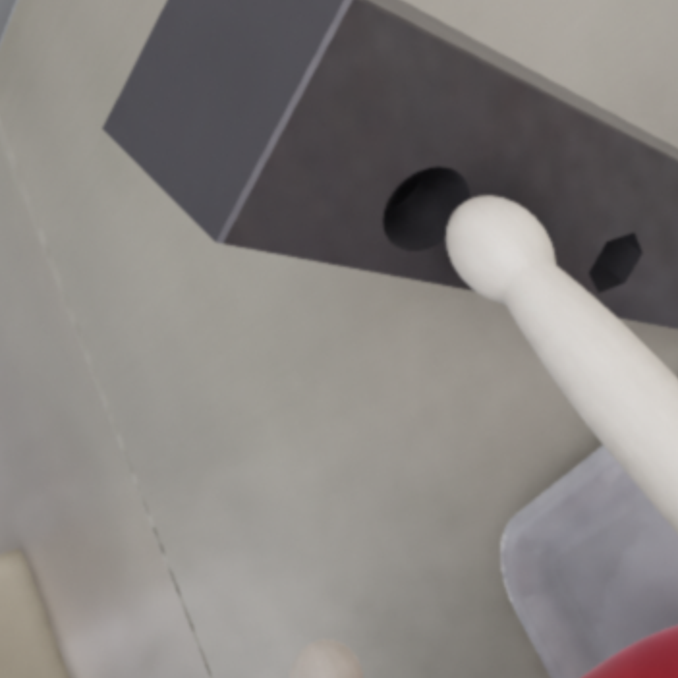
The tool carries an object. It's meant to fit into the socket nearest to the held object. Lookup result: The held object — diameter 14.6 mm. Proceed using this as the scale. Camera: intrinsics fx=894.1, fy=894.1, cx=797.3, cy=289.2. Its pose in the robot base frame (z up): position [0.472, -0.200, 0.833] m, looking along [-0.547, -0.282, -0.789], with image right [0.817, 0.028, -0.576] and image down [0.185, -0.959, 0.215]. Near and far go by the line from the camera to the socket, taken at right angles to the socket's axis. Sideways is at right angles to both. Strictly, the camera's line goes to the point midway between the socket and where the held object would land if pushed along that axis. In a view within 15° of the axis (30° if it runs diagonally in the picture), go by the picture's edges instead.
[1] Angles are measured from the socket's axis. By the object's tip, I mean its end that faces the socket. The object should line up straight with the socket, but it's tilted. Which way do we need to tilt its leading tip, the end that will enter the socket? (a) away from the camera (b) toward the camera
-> a
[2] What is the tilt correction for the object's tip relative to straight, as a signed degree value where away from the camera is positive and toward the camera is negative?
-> +9°
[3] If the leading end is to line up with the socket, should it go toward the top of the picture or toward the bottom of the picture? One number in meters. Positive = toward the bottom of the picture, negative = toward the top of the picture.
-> 0.0038
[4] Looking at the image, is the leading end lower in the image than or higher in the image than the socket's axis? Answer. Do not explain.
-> higher
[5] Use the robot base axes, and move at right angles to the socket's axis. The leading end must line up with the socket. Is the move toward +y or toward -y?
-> -y
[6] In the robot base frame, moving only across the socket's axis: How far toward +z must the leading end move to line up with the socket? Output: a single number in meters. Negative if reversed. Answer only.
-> 0.0025
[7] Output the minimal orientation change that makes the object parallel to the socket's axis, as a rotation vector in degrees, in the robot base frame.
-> [0, -1, 13]
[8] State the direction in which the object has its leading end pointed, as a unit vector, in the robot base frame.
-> [-0.84, 0.55, 0.01]
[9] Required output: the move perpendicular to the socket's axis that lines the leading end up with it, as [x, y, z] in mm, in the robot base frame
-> [-1.0, -2.7, 2.5]
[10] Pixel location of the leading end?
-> (465, 208)
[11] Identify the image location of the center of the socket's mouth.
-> (428, 209)
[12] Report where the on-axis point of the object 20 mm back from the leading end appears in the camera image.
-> (539, 293)
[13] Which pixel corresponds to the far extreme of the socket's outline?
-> (455, 230)
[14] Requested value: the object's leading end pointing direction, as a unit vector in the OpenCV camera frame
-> [-0.67, -0.68, 0.29]
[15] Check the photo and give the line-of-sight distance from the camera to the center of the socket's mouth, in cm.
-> 15.7 cm
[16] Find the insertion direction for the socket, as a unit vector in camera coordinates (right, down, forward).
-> [-0.75, -0.51, 0.41]
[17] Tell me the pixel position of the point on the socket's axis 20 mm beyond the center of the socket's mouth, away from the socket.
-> (504, 271)
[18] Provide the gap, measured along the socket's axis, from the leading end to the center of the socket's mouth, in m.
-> 0.0058
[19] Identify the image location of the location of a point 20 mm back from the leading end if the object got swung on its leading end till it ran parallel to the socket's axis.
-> (545, 271)
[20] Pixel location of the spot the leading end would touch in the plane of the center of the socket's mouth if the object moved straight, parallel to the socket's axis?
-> (444, 191)
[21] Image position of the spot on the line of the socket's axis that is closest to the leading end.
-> (449, 227)
